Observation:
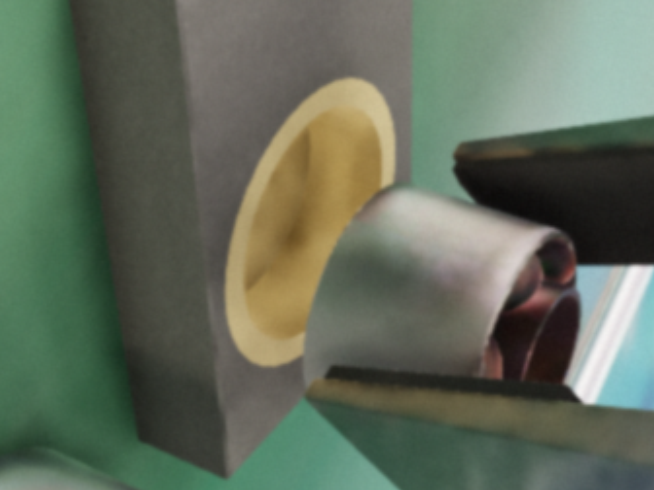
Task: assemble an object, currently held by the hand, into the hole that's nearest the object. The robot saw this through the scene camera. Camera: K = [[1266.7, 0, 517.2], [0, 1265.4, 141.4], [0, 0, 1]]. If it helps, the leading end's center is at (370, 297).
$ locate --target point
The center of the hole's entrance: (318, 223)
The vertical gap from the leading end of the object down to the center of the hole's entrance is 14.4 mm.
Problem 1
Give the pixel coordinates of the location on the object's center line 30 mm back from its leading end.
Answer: (514, 348)
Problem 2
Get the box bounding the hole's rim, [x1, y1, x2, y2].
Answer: [244, 104, 382, 339]
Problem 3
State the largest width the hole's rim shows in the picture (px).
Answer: 246 px
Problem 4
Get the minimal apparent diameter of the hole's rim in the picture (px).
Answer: 115 px
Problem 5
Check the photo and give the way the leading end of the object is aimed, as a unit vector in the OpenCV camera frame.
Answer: [-0.90, -0.26, 0.35]
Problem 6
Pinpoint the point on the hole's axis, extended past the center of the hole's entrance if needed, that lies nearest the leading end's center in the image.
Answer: (383, 246)
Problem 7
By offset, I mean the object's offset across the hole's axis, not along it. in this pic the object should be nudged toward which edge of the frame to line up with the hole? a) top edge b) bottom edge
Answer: a
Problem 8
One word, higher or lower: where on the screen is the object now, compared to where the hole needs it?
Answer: lower
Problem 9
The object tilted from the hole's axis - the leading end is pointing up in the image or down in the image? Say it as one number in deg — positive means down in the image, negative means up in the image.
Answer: 1
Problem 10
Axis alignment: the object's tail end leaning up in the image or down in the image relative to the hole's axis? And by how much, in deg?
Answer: up, 1°
